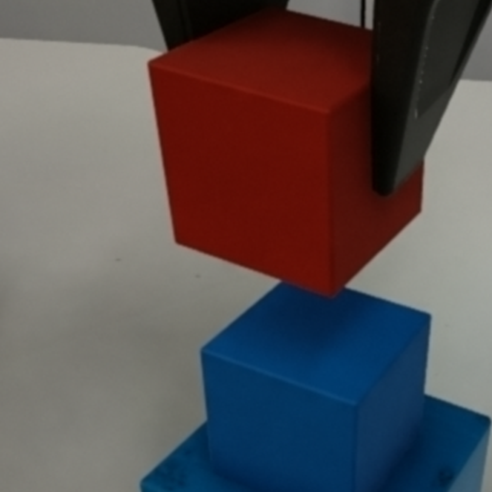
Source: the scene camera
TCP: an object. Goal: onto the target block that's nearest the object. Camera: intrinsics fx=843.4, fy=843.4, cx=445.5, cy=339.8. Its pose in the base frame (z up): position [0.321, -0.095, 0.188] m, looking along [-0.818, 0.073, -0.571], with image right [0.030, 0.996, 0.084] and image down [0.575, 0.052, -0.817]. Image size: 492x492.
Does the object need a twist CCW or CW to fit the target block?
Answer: It needs a 2° twist CCW.
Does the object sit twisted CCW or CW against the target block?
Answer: It sits twisted 2° CW.
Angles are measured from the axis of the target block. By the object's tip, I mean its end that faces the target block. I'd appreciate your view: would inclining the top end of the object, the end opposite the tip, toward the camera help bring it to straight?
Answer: No
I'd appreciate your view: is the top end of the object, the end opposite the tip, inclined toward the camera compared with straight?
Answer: Yes
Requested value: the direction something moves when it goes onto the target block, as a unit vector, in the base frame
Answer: [0.00, 0.00, -1.00]
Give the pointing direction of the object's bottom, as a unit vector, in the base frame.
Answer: [-0.07, 0.02, -1.00]
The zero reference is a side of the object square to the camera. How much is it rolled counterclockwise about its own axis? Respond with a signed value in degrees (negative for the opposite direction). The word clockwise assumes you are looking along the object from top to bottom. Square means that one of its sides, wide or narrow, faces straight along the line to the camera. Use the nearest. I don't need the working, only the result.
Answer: -34
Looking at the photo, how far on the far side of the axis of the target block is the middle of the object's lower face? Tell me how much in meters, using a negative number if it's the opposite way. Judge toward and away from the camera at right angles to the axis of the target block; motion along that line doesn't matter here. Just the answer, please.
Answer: +0.0019
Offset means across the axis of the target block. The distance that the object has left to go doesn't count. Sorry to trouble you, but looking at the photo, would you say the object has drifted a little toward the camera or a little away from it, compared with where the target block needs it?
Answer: away
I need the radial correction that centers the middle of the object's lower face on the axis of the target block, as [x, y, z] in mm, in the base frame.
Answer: [1.6, 3.0, 0.0]
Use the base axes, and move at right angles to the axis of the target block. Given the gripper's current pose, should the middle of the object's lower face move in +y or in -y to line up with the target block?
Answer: +y
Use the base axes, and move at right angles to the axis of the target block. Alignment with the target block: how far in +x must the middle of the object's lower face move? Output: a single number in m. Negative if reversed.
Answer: +0.0016
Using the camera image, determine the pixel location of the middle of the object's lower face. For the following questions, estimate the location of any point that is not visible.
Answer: [303, 228]
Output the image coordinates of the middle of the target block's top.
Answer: [321, 329]
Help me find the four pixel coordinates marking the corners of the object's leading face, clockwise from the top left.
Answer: [173, 244], [280, 169], [422, 212], [332, 300]
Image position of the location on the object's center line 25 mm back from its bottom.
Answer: [297, 76]
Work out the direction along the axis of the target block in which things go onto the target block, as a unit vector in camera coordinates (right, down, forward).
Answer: [-0.08, 0.82, 0.57]
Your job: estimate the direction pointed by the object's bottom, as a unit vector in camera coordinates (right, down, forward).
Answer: [-0.07, 0.78, 0.62]
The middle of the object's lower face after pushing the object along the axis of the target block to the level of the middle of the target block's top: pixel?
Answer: [305, 322]
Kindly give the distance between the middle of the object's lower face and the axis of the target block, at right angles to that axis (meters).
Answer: 0.0034 m
